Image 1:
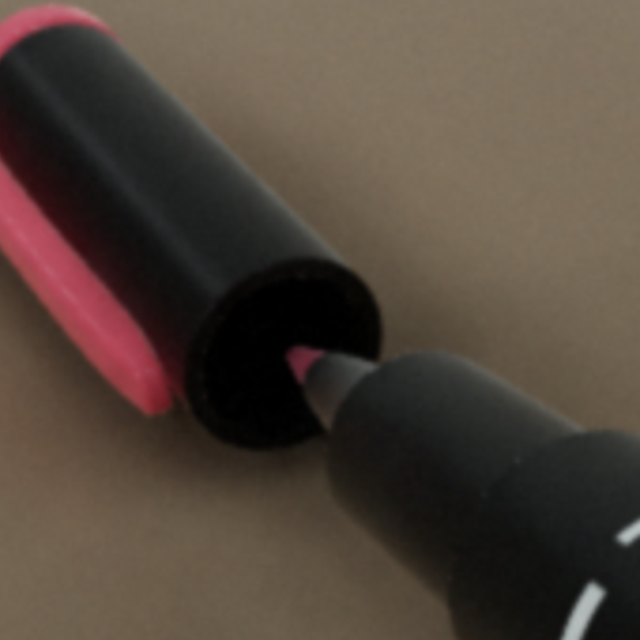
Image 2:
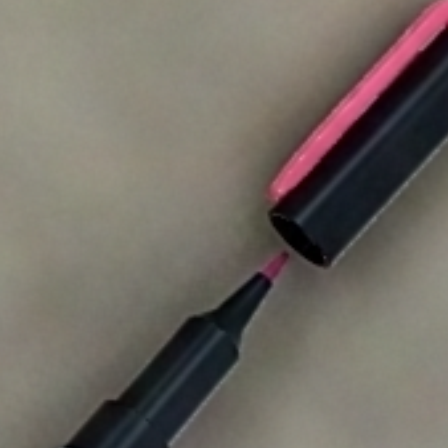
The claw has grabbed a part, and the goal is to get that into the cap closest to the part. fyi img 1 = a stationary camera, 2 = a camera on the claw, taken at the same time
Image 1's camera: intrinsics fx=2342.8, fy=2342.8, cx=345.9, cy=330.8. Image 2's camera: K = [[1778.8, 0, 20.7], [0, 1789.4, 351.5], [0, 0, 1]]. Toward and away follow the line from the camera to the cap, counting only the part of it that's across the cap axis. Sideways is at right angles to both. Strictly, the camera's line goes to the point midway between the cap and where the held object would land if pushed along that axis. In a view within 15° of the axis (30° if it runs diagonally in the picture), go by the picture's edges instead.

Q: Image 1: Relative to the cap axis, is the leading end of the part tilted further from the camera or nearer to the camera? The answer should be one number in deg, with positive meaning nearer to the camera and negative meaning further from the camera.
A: -14
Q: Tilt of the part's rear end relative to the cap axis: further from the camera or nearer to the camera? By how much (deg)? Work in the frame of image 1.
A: Nearer, 14°
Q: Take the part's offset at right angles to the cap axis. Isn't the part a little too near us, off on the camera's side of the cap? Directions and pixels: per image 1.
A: Yes
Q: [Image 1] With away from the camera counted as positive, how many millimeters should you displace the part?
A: 1.9 mm
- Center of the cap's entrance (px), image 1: (286, 357)
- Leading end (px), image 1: (293, 353)
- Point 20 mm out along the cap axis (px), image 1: (481, 577)
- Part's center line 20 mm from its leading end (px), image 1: (461, 479)
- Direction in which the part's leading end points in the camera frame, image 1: [-0.35, -0.24, 0.91]
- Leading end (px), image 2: (287, 252)
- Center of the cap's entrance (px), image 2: (298, 240)
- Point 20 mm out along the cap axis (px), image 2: (190, 354)
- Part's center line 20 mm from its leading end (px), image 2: (191, 364)
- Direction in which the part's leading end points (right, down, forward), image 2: [0.63, -0.69, 0.35]
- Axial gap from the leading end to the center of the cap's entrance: 2.6 mm
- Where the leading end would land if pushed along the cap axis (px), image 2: (301, 237)
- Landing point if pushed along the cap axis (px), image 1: (271, 329)
